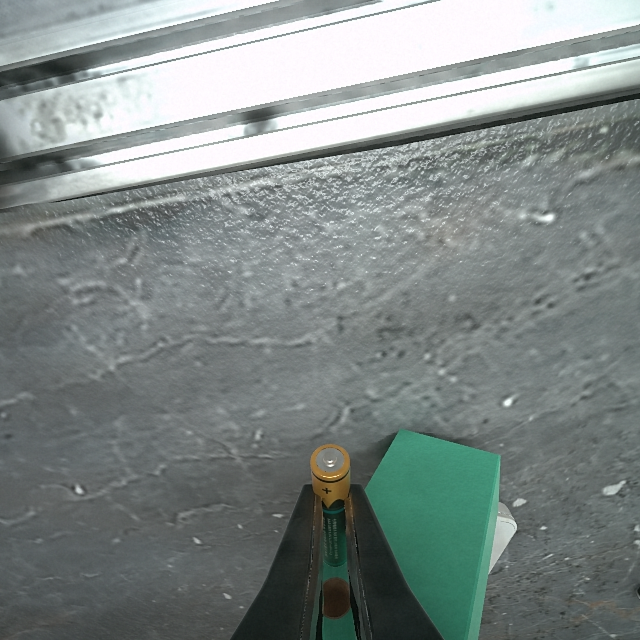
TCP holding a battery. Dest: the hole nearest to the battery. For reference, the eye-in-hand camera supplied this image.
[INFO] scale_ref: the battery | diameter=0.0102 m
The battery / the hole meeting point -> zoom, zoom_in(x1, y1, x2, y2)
zoom_in(270, 420, 490, 640)
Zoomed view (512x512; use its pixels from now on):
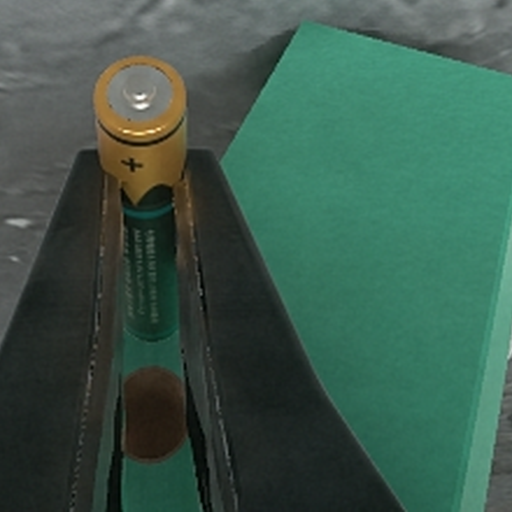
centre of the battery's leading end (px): [151, 302]
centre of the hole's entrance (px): [150, 412]
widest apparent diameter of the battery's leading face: 82 px
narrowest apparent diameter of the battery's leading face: 74 px
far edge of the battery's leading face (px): [143, 264]
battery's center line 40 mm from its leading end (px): [140, 112]
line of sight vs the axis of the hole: 30°
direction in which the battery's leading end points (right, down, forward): [0.05, 0.88, 0.48]
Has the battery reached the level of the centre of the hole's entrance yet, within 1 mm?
no
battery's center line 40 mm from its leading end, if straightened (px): [106, 70]
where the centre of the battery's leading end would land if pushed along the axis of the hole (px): [165, 378]
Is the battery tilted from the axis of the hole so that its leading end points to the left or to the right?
left
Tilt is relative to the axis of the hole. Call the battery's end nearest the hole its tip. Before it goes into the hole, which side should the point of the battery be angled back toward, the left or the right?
It should be angled back toward the right.
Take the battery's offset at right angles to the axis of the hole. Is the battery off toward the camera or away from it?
away
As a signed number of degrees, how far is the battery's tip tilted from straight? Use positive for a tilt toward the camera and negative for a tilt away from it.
-10°
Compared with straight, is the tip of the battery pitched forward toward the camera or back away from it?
The tip is pitched back away from the camera.
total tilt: 11°
